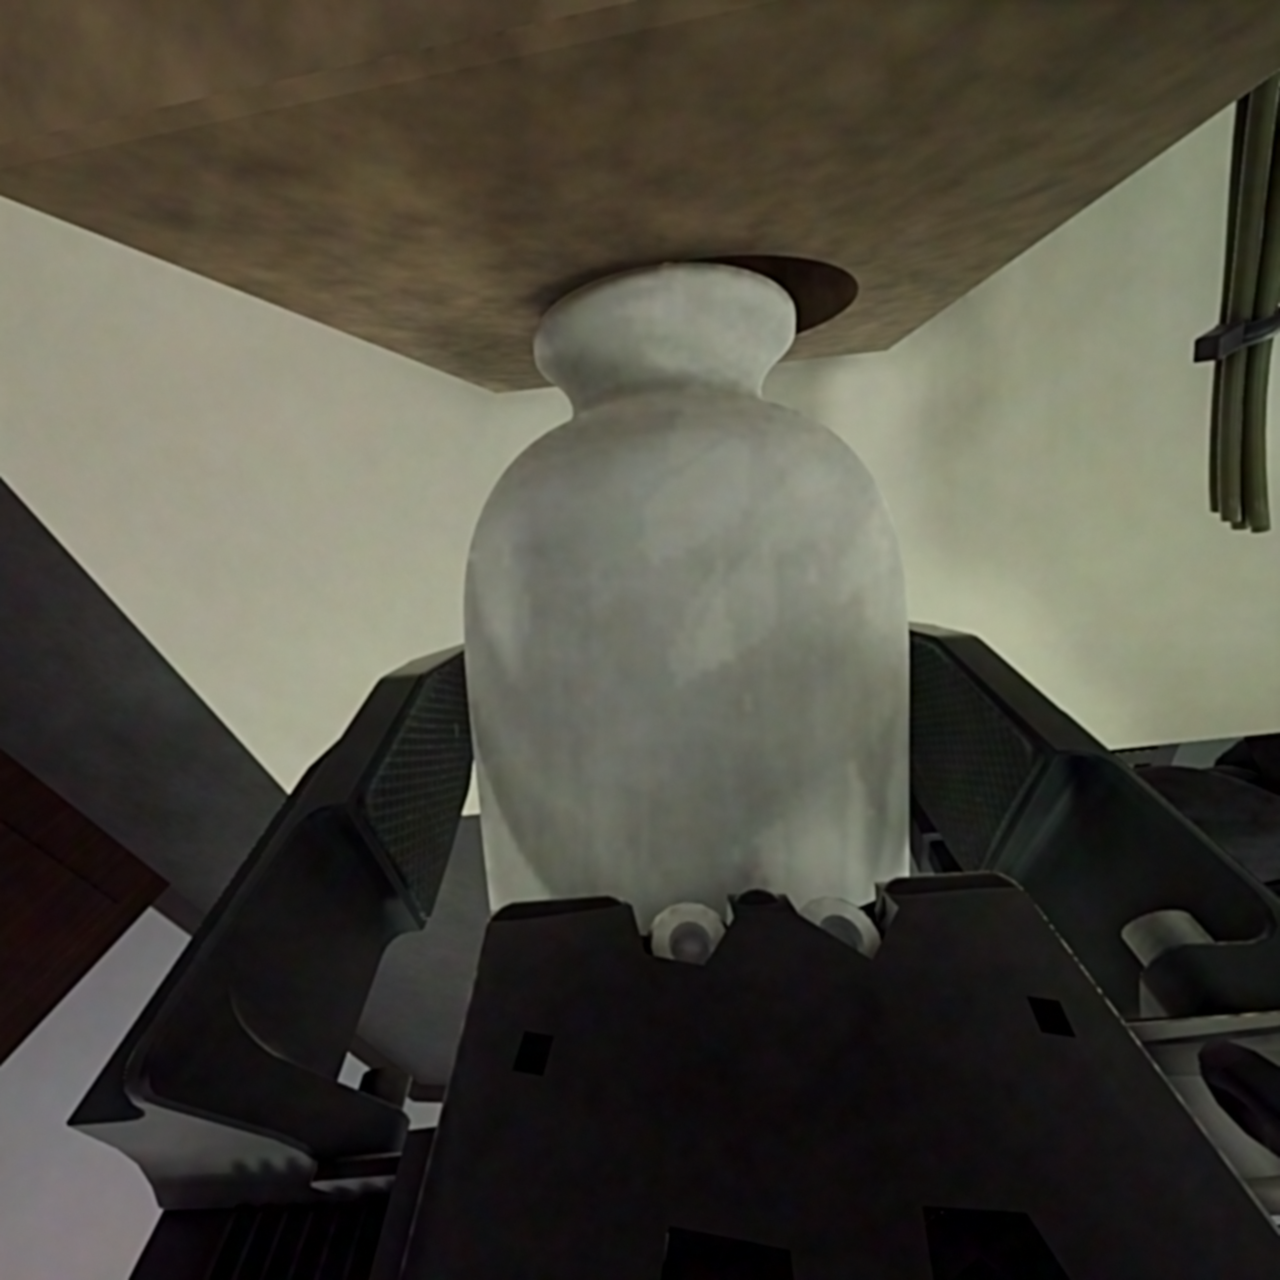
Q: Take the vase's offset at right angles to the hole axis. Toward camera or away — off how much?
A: 12.4 mm toward the camera.
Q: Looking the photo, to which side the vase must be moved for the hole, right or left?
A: Right
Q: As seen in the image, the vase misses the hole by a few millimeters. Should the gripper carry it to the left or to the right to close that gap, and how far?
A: To the right, 6.0 mm
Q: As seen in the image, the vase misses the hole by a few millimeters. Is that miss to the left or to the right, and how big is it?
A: To the left, 6.0 mm
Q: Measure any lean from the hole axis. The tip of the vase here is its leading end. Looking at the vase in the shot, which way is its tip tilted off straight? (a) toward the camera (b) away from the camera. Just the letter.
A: b
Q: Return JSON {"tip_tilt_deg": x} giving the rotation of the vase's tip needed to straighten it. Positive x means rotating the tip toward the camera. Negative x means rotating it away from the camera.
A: {"tip_tilt_deg": 11}
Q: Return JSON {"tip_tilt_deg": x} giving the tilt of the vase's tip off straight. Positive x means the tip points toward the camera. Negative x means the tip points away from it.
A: {"tip_tilt_deg": -11}
